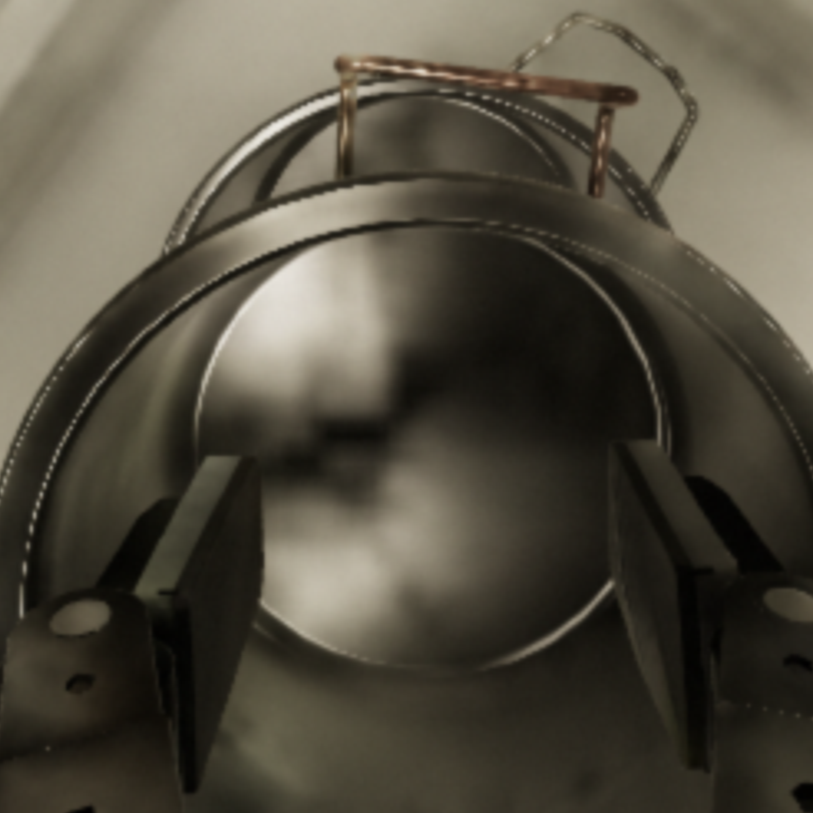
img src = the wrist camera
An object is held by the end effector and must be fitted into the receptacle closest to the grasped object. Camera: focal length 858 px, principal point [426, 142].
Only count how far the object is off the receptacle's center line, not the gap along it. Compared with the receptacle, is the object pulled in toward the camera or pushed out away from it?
Pushed out
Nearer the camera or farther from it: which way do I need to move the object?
Nearer the camera.
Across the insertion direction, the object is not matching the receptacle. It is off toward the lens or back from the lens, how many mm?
Back from the lens, 13 mm.
